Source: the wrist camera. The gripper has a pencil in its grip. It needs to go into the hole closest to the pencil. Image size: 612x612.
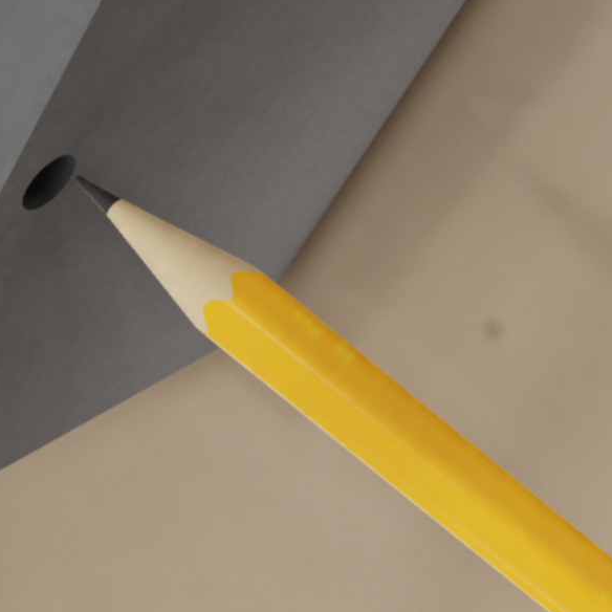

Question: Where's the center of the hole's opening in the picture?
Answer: [49, 182]
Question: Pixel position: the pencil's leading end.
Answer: [75, 175]
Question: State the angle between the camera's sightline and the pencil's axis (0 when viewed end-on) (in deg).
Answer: 71°
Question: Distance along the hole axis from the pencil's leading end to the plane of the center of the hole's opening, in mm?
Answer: 2.6 mm
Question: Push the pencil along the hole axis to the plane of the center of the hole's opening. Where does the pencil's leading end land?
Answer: [49, 154]
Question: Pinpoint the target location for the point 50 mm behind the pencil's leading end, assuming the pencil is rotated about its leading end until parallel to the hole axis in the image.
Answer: [549, 567]
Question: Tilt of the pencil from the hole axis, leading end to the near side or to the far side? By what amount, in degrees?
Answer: Near side, 1°
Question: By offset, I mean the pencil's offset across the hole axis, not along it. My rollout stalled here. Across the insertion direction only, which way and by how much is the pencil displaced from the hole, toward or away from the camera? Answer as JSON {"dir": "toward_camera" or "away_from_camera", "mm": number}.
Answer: {"dir": "toward_camera", "mm": 3.9}
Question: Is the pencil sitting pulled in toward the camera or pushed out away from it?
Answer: Pulled in toward the camera, 3.9 mm.
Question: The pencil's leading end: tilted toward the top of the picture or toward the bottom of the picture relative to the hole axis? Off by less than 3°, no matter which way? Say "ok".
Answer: ok
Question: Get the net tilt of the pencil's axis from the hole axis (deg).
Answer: 1°
